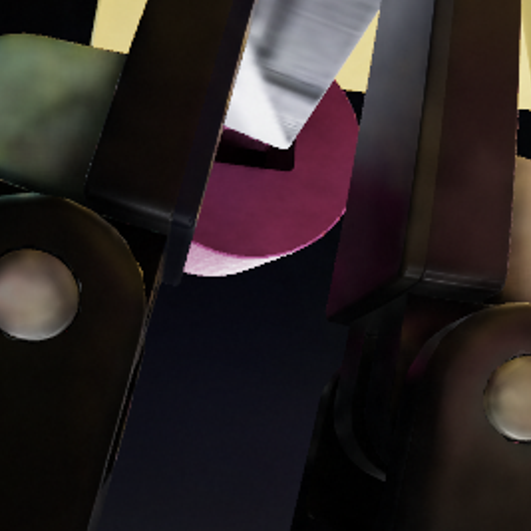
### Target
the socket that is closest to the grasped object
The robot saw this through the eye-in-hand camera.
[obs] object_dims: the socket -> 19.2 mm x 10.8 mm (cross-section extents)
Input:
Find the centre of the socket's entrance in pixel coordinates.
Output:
x=249, y=141
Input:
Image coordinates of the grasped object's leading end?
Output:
x=256, y=120
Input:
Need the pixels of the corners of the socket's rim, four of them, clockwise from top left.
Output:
x=205, y=109, x=296, y=122, x=293, y=172, x=200, y=159
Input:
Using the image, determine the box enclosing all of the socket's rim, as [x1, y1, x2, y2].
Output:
[200, 109, 296, 172]
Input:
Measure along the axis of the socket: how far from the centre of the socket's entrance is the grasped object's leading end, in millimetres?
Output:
1.0 mm
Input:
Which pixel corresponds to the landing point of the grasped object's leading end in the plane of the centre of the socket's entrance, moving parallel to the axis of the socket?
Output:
x=255, y=122
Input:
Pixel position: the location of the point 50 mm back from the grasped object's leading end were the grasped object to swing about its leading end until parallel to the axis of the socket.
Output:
x=336, y=30
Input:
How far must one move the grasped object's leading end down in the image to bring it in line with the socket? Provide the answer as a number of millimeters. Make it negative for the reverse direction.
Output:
4.2
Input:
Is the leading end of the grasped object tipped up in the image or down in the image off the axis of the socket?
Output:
Up
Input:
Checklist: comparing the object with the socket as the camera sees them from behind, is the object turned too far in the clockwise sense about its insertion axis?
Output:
Yes
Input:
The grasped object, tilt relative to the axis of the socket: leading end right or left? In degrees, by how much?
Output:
Right, 7 degrees
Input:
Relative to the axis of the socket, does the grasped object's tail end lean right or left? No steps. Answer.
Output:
Left
